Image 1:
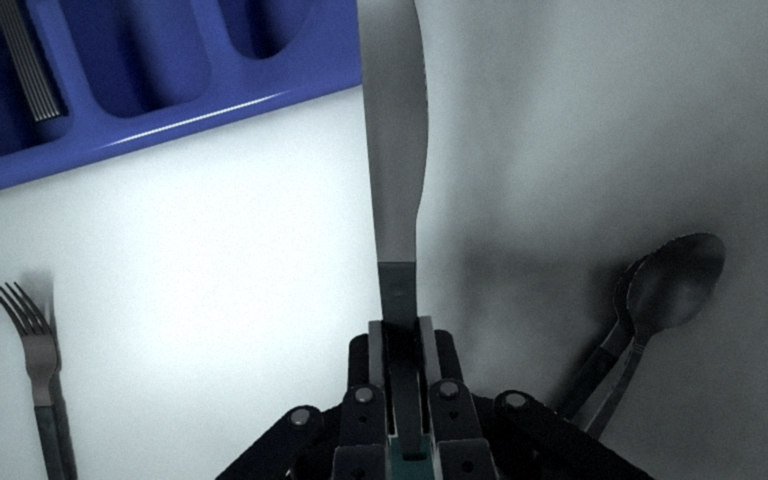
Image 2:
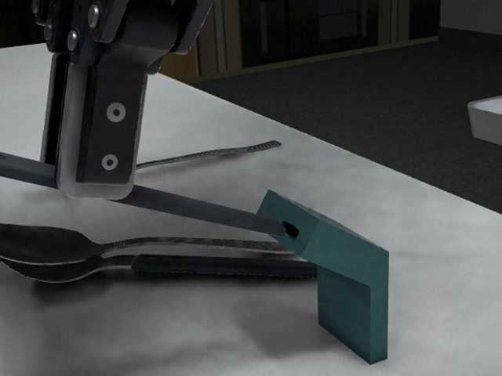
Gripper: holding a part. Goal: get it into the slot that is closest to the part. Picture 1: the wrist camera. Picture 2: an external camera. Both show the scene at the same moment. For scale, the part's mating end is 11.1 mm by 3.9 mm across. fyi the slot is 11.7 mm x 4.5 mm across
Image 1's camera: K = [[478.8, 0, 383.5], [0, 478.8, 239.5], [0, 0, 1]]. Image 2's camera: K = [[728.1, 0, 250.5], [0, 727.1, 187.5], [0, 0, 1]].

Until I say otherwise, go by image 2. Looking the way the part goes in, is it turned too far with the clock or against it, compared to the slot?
With it

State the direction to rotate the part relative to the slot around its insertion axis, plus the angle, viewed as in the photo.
counterclockwise, 5°

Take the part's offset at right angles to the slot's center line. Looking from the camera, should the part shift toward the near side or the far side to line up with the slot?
Far side

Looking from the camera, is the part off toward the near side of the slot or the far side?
Near side

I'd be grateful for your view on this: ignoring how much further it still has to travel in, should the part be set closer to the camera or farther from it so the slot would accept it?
farther

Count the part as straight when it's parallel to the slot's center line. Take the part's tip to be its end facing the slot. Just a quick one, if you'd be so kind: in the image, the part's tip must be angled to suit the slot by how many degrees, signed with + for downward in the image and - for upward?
+9°

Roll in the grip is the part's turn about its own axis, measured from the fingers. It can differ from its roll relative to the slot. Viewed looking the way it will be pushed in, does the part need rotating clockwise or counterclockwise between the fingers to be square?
counterclockwise

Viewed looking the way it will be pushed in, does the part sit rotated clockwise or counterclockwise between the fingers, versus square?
clockwise
